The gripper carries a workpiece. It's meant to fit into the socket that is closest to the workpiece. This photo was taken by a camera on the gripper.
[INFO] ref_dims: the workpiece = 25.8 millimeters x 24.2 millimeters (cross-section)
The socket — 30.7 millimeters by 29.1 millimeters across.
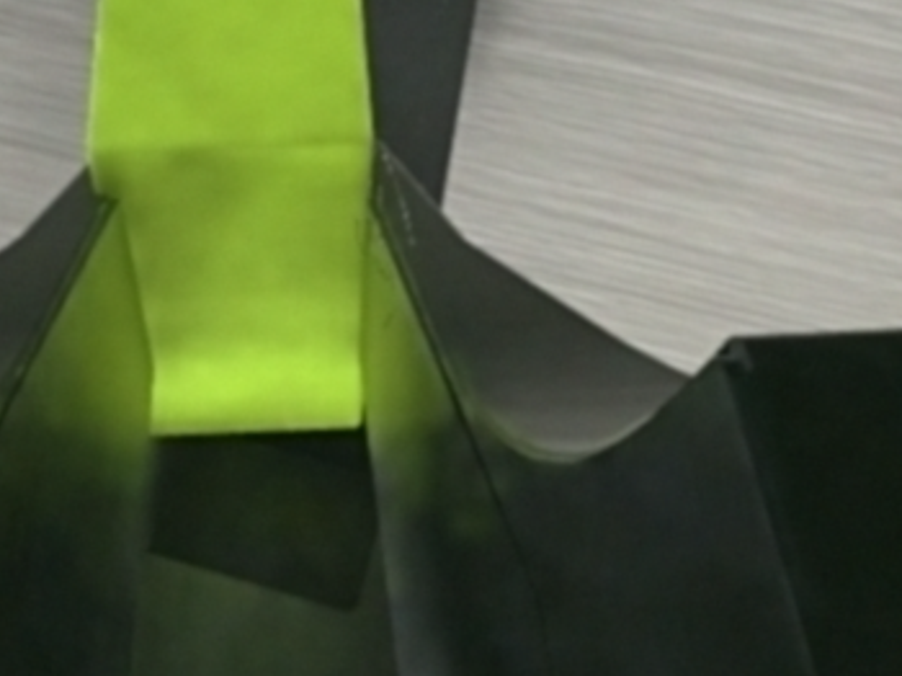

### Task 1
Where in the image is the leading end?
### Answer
(252, 334)

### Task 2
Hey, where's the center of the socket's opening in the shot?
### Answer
(265, 447)

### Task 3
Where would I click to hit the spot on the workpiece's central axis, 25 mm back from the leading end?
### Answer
(242, 206)

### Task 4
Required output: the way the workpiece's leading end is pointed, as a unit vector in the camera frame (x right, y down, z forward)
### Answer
[0.01, 0.66, 0.75]

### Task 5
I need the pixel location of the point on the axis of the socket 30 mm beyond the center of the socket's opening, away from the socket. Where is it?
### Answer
(270, 299)

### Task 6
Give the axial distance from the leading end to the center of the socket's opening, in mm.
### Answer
2.7

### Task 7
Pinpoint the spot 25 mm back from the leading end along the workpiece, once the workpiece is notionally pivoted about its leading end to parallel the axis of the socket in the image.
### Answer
(254, 205)

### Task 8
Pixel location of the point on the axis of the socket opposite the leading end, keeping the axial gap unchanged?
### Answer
(266, 435)

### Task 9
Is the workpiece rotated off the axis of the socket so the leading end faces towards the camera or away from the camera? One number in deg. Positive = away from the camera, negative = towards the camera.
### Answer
0

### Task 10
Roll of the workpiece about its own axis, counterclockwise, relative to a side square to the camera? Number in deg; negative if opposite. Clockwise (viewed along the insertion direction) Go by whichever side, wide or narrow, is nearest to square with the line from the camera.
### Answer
-3

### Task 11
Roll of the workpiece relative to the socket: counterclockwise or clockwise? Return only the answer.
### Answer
Counterclockwise

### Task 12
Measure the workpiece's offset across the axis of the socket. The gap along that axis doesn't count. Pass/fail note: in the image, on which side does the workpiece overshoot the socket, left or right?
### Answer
Left

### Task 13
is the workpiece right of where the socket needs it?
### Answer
no

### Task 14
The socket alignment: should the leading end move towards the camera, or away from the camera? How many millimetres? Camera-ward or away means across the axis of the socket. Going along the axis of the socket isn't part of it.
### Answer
13.0 mm towards

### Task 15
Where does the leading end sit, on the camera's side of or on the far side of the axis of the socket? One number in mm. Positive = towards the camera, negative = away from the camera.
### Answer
-13.0

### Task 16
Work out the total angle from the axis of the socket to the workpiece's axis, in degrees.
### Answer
3
